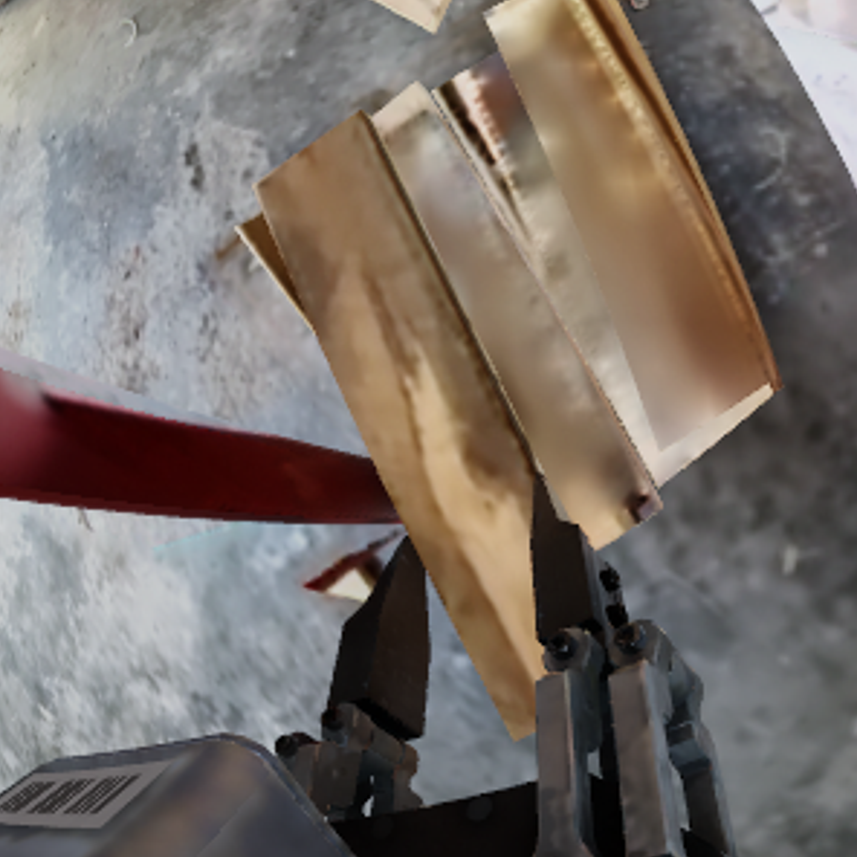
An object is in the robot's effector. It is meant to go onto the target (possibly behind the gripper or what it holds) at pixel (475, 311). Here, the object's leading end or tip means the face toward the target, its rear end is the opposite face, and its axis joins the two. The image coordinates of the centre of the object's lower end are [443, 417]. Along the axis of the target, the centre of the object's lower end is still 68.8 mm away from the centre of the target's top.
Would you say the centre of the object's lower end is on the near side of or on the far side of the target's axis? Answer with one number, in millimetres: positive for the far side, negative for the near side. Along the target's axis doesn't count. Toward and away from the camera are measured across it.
-25
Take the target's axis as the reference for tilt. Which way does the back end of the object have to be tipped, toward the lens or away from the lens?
Away from the lens
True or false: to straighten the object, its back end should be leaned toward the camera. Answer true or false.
false
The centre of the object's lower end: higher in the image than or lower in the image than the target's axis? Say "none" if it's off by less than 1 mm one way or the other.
Lower
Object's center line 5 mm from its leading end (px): [437, 418]
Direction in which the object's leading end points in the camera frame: [0.38, 0.12, 0.92]
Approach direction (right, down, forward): [0.44, 0.15, 0.89]
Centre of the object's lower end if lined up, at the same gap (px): [388, 282]
